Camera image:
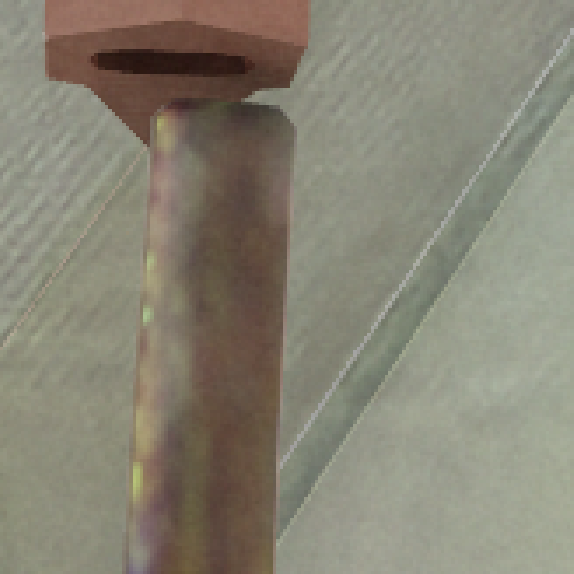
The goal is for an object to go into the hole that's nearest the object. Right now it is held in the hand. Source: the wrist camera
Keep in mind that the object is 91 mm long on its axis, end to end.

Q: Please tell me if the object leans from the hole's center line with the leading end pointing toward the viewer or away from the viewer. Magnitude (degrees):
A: 2.6° toward

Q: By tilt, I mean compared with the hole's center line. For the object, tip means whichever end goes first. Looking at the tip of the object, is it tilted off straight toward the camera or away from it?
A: Toward

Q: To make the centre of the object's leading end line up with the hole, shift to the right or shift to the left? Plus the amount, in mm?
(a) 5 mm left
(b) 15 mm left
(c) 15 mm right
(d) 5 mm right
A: a

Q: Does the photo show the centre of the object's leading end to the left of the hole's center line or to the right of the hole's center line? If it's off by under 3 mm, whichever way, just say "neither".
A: Right
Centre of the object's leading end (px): [223, 104]
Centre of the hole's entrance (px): [172, 63]
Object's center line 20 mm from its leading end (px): [216, 326]
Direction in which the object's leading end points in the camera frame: [0.04, -0.98, 0.20]

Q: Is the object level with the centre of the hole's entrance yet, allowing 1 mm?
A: No
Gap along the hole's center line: 3 mm
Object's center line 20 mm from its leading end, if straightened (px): [219, 325]
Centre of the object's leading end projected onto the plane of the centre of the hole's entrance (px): [223, 68]
